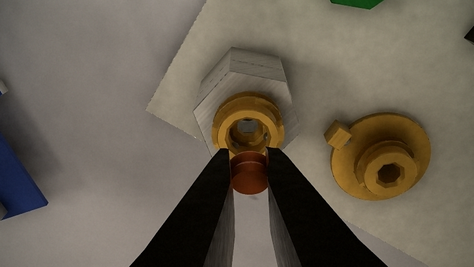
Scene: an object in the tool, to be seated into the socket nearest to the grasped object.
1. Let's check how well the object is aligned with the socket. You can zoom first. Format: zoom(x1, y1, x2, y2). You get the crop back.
zoom(180, 50, 330, 200)
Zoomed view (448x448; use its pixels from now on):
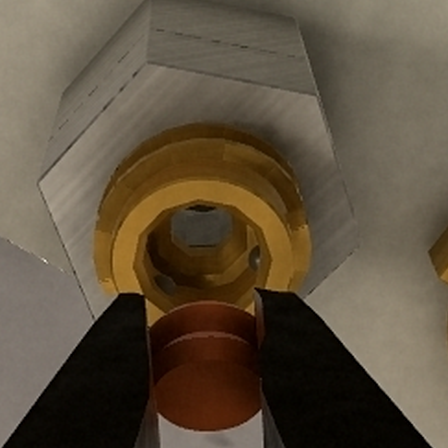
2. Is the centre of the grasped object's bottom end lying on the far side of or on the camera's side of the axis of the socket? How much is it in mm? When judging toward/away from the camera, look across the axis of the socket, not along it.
camera's side, 2.0 mm
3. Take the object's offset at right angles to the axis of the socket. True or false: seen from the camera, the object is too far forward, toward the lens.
True
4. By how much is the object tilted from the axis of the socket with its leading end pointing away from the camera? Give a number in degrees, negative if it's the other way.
-18
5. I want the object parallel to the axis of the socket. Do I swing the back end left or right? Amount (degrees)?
left, 1°
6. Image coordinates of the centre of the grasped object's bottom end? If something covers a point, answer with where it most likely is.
(206, 338)
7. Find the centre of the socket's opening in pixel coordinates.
(202, 263)
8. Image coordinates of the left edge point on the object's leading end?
(142, 340)
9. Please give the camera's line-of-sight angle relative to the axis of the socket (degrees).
26°
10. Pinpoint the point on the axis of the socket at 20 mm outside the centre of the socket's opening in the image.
(204, 358)
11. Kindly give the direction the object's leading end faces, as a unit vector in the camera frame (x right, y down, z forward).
[-0.01, -0.69, 0.72]
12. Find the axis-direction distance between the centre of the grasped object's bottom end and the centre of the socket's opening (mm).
19.5 mm
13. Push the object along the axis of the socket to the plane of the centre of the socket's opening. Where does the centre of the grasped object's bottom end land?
(204, 247)
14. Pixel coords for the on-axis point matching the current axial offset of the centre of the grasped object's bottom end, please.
(204, 356)
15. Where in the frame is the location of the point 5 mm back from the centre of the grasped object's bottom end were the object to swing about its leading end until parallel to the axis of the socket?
(207, 366)
